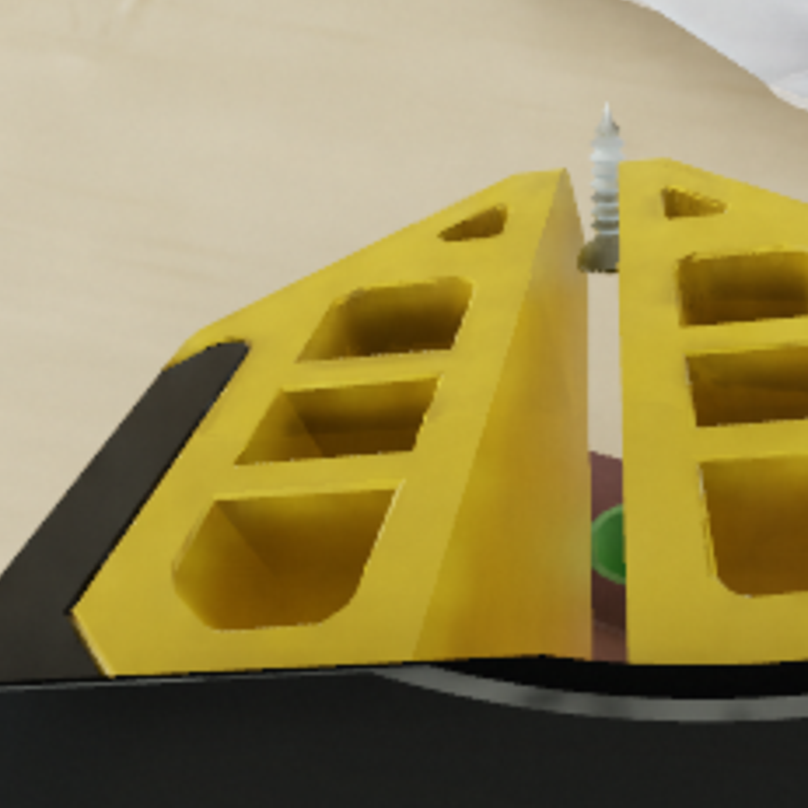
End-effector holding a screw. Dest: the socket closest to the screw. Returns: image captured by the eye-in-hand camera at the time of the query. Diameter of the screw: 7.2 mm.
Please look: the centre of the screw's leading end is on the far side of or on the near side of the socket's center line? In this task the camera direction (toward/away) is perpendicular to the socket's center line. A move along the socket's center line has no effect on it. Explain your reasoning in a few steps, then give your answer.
Leading end at (608, 269), socket at (645, 542)
Gap along the axis ≈ 28.9 mm
Pushed straight in, it lands at (620, 507)
Its miss has a component of 35.3 px to the far side
Scale that way ≈ 6.51 px/mm
Offset = 35.3 / 6.51 = 5.4 mm
So: Far side

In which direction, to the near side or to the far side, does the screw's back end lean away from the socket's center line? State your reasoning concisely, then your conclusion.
If it were straight, the screw would be seen about 62° from end-on
It's seen about 73° from end-on
Its back end leans 73 - 62 = 11° to the far side, so its leading end points to the near side
So: Far side

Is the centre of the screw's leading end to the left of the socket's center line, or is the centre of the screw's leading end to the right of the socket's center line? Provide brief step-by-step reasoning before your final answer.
Leading end at (608, 269), socket at (645, 542)
Gap along the axis ≈ 28.9 mm
Pushed straight in, it lands at (620, 507)
Its miss has a component of 23.2 px left
Scale that way ≈ 9.49 px/mm
Offset = 23.2 / 9.49 = 2.4 mm
So: Left

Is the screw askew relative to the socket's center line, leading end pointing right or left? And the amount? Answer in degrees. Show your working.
Leading end at (608, 269)
10 mm back along its center line: (607, 169)
If it were straight, that would be at (603, 175)
The difference has a component of 4.3 px right
At about 10.49 px/mm, that's 4.3 / 10.49 = 0.4 mm
Its back end leans asin(0.4 / 10) = 2° that way, so its leading end points left
So: Left, 2°
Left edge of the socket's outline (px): (592, 544)
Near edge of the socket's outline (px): (648, 580)
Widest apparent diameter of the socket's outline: 105 px
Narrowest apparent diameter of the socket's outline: 73 px
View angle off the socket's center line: 49°
